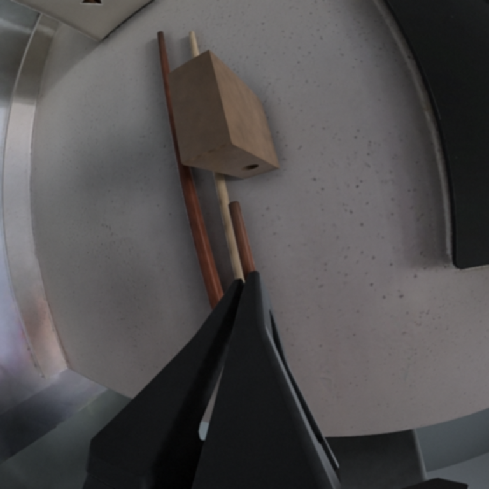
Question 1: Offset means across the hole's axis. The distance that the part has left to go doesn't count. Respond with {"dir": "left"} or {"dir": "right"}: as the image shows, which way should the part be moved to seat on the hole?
{"dir": "right"}

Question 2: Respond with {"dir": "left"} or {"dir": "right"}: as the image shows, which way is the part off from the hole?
{"dir": "left"}

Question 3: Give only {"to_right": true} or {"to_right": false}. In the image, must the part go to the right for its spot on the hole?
{"to_right": true}
